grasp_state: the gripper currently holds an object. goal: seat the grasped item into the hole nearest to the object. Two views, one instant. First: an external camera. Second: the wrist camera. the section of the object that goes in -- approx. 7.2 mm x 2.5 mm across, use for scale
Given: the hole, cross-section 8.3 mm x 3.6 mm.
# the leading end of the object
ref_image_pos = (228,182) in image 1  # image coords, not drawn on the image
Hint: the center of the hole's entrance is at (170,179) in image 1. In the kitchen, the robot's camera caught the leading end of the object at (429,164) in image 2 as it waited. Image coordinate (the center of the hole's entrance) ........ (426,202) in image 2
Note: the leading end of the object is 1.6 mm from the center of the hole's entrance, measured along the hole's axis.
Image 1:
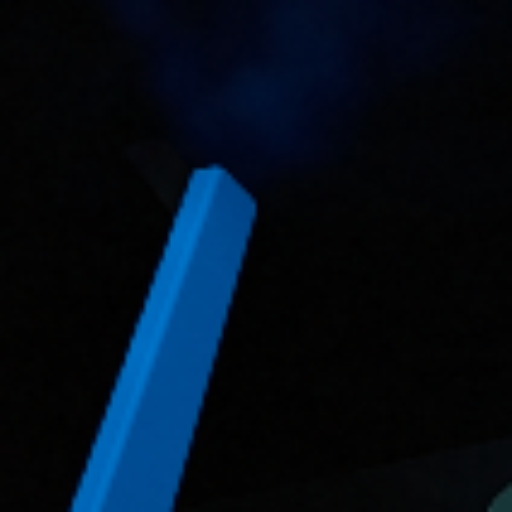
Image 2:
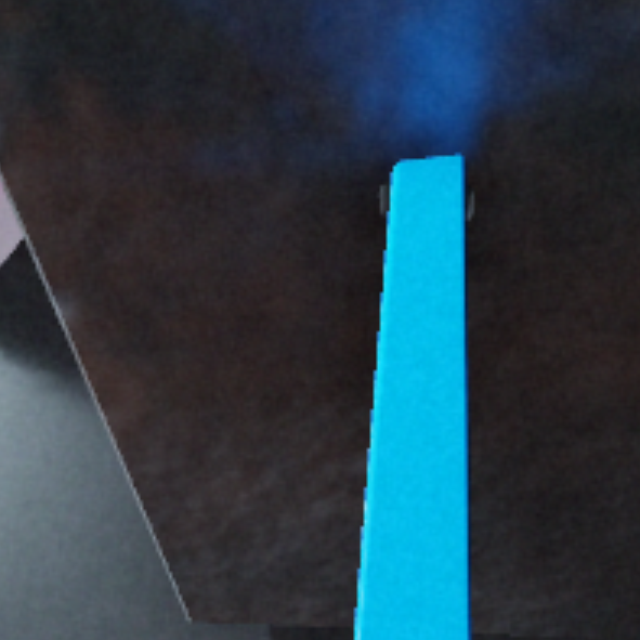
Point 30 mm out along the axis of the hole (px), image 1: (90,492)
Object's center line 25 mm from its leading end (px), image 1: (141,453)
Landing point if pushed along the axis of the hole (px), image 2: (430,148)
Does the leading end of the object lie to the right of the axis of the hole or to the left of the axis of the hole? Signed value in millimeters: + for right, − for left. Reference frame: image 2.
0.1
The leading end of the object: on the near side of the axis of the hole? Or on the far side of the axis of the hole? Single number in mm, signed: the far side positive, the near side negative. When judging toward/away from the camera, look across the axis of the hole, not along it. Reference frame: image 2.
-5.0
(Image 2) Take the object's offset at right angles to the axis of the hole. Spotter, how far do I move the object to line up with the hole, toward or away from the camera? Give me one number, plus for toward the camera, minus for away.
-5.0 mm
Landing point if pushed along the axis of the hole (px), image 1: (231,166)
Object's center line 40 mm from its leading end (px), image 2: (414,620)
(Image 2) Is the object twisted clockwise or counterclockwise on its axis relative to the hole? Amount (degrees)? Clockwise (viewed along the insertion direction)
Clockwise, 3°
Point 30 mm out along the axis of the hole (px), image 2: (407,502)
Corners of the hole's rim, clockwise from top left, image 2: (379,183), (474,185), (472,222), (380,219)
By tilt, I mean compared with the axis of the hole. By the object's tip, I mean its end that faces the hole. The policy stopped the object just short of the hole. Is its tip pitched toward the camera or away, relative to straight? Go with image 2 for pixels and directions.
Its tip is pitched toward the camera.
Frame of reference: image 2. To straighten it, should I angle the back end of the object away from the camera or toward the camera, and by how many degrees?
Toward the camera, 5 degrees
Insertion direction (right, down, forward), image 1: [0.16, -0.78, 0.61]
